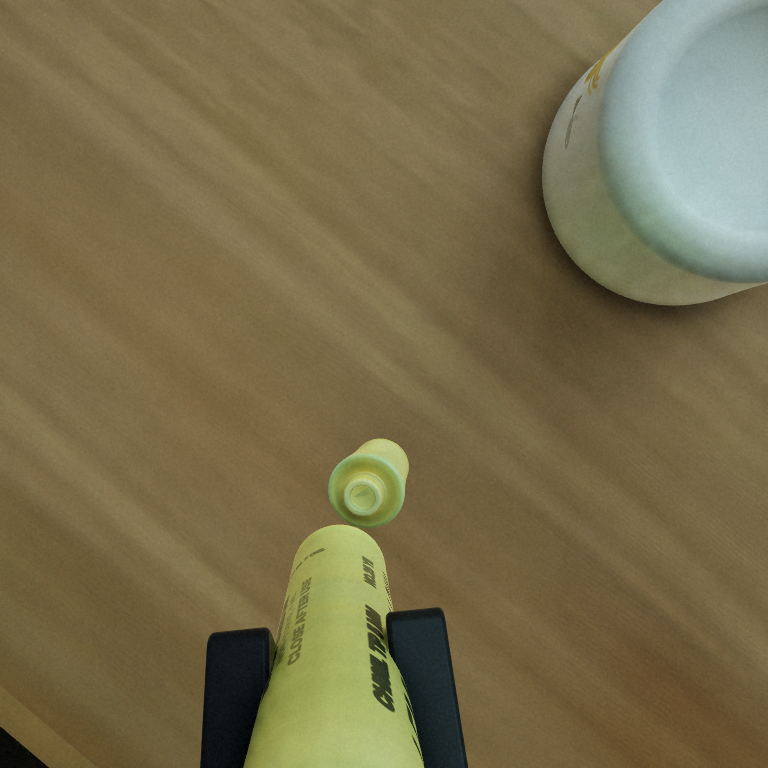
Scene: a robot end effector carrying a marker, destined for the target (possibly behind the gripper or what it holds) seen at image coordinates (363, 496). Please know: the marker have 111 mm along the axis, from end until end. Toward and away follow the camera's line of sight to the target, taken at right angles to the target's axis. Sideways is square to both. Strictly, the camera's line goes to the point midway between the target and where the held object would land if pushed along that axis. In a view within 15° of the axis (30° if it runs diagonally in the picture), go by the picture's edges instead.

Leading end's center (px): (339, 569)
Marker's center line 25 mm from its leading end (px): (338, 607)
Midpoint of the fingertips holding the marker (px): (336, 651)
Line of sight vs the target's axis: 19.6 degrees
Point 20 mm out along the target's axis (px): (346, 524)
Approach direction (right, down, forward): [0.14, -0.15, 0.98]
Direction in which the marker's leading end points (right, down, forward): [-0.05, 0.00, 1.00]
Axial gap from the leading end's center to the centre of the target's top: 28.4 mm
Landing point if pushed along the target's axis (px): (363, 522)
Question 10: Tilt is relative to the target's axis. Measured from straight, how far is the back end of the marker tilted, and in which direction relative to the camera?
12.7°, toward the camera
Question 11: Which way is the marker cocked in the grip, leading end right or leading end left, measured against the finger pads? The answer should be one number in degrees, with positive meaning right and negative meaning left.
-0.6
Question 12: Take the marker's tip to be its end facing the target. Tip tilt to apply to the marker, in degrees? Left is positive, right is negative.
-6.1°
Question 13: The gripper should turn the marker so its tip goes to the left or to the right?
So the tip goes to the right.
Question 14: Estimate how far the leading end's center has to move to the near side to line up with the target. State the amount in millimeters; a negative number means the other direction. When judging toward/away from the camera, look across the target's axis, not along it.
5.6
